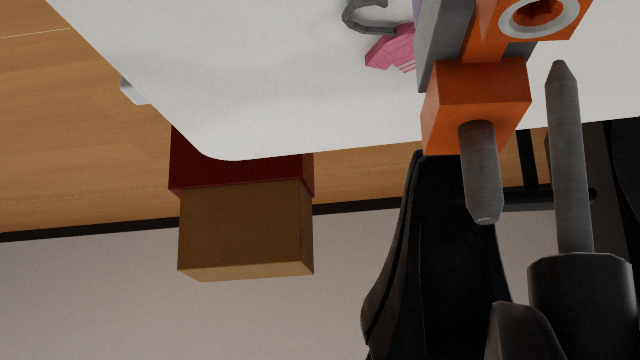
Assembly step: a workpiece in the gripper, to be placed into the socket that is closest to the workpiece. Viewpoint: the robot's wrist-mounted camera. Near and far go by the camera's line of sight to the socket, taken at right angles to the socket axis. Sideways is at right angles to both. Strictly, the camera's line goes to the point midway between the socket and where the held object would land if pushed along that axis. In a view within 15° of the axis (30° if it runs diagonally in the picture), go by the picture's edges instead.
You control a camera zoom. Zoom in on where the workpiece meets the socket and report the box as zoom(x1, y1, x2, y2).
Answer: zoom(360, 0, 640, 280)
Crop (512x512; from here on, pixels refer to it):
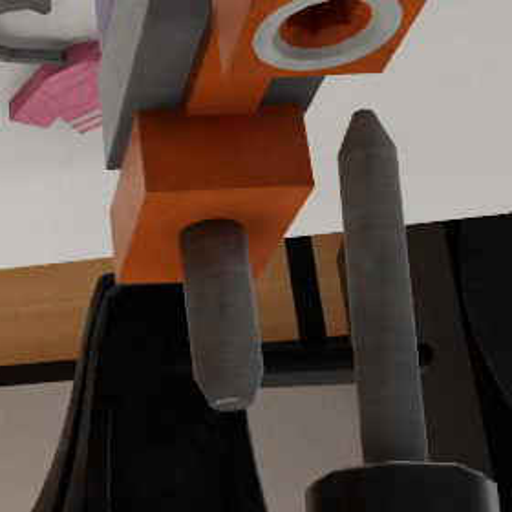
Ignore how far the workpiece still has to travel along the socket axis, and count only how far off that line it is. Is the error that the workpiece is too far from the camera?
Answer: Yes
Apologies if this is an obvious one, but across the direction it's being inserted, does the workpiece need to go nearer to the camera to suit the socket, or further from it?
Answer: nearer
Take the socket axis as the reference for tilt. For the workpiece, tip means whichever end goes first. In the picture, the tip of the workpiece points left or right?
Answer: right
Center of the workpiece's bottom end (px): (362, 111)
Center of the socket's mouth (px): (326, 31)
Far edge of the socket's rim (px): (331, 55)
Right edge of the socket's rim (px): (377, 18)
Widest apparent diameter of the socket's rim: 103 px
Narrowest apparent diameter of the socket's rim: 51 px
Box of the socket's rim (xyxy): [276, 2, 377, 57]
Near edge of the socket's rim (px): (321, 4)
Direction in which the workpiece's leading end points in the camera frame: [0.04, -0.95, 0.32]
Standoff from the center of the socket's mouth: 6.3 mm
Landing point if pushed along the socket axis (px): (353, 61)
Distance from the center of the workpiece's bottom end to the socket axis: 7.8 mm
